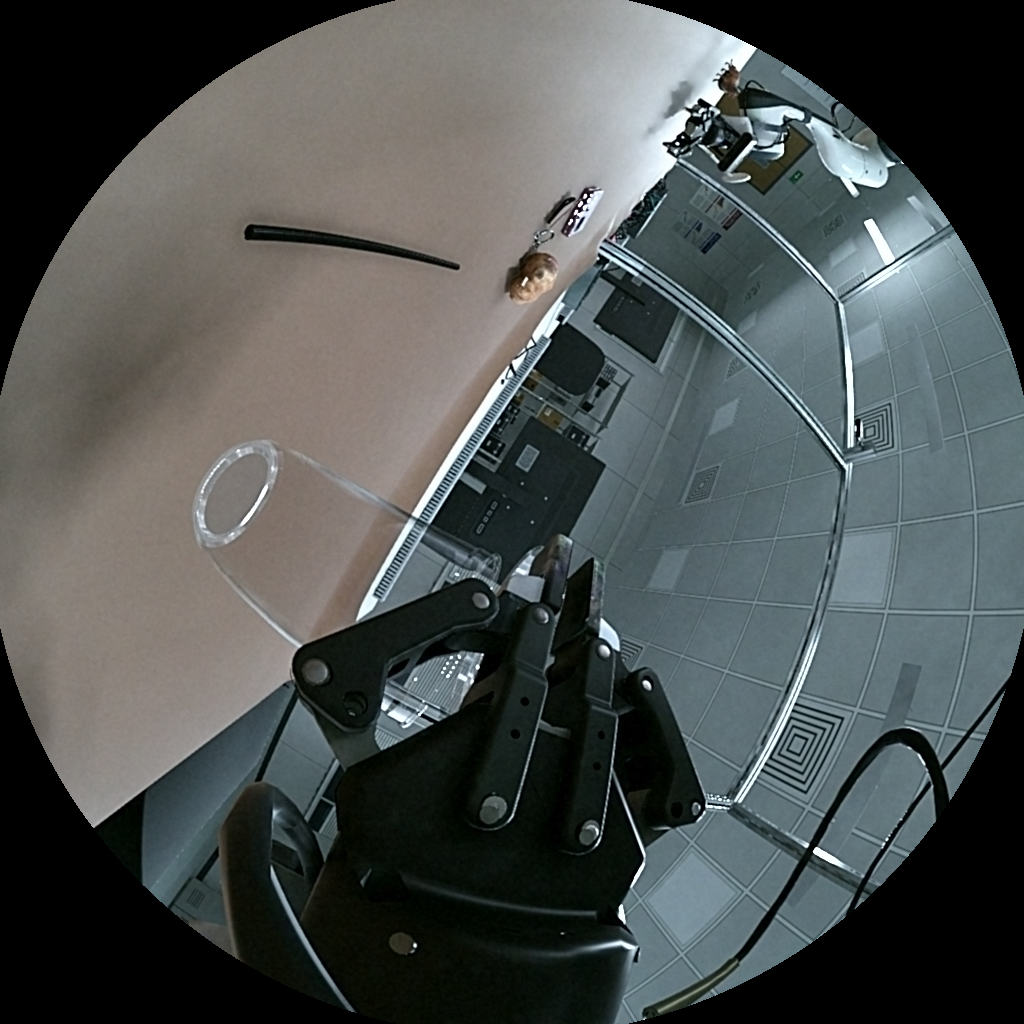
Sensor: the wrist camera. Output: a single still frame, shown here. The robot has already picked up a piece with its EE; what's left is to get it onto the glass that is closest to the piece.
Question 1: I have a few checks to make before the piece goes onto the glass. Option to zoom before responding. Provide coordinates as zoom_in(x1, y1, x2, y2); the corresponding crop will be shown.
zoom_in(220, 400, 650, 830)
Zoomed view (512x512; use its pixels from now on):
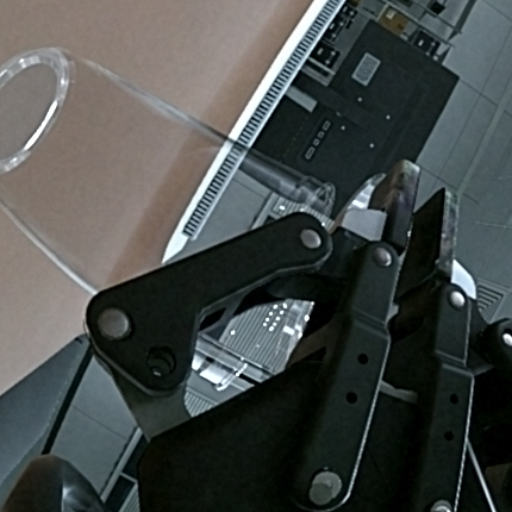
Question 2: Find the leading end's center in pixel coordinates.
x=323, y=276
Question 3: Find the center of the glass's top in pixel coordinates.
x=273, y=286
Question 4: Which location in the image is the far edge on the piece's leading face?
x=304, y=270
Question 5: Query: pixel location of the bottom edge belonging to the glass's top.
x=217, y=385
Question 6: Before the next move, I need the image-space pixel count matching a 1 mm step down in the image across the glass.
2.4
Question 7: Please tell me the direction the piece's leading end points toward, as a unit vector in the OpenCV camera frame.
[-0.86, -0.50, -0.09]
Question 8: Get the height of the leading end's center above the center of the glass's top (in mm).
16.4 mm
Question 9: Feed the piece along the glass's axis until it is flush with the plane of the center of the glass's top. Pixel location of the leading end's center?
x=289, y=258
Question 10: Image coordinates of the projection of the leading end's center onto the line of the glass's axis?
x=308, y=305
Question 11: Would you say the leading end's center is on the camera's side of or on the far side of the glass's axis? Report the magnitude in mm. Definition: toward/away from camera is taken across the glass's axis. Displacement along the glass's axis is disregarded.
Hard to tell from this view: probably between 6.0 mm to the camera's side and 10.0 mm to the far side. I'd look again from closer, or from another side.
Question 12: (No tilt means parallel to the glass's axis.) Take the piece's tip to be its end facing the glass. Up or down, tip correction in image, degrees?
Up 1.5°
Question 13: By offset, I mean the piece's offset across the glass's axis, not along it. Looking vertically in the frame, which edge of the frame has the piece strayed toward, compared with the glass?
The top edge
